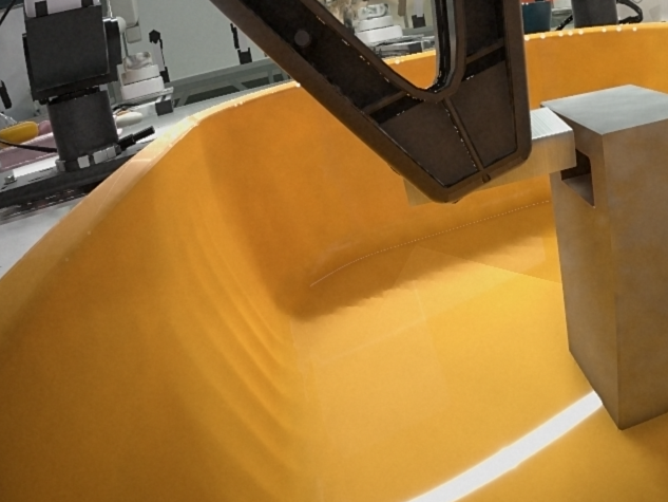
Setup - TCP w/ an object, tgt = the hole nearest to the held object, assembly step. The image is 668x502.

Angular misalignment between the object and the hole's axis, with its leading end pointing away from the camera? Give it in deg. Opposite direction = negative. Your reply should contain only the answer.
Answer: -1
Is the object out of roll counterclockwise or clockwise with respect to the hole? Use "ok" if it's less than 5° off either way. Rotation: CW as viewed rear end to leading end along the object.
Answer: Clockwise
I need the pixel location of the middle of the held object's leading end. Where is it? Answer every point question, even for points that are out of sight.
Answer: [560, 134]
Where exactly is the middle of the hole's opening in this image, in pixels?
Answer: [574, 170]
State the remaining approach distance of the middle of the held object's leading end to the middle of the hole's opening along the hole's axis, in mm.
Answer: 1.2 mm
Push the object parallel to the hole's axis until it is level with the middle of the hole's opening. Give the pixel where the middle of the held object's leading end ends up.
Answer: [567, 132]
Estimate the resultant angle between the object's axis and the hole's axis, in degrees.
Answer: 1°
